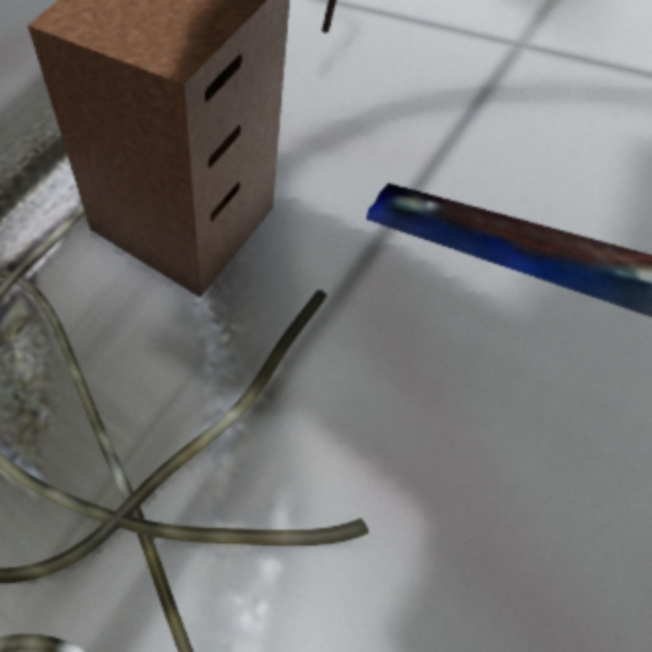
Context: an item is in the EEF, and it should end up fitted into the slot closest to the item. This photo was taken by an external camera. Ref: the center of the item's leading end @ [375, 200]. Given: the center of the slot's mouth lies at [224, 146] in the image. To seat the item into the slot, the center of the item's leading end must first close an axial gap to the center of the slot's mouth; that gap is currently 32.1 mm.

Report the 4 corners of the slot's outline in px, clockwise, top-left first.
[240, 122], [240, 134], [208, 170], [207, 159]

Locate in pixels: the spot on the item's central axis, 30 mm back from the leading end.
[573, 260]

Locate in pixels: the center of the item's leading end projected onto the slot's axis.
[369, 209]

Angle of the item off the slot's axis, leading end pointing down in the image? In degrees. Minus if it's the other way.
6.3

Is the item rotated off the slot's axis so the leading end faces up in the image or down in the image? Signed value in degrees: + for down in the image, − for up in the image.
6.3

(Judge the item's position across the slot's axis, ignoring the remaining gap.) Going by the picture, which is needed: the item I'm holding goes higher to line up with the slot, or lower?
lower

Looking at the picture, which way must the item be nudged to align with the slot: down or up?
Down

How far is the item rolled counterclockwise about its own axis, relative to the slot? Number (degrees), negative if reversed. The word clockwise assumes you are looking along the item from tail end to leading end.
-14.6

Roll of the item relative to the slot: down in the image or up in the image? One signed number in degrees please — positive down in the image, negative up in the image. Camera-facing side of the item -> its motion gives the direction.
-14.6

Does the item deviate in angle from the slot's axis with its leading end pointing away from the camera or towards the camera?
away

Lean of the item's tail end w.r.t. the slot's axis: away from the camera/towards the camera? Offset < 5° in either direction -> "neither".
towards

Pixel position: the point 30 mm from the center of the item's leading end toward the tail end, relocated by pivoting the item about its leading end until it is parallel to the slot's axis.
[563, 279]

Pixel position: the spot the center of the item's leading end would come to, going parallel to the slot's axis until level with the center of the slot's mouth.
[230, 139]

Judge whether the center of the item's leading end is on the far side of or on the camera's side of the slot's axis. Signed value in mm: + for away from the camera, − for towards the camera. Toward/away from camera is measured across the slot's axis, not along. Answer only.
1.2
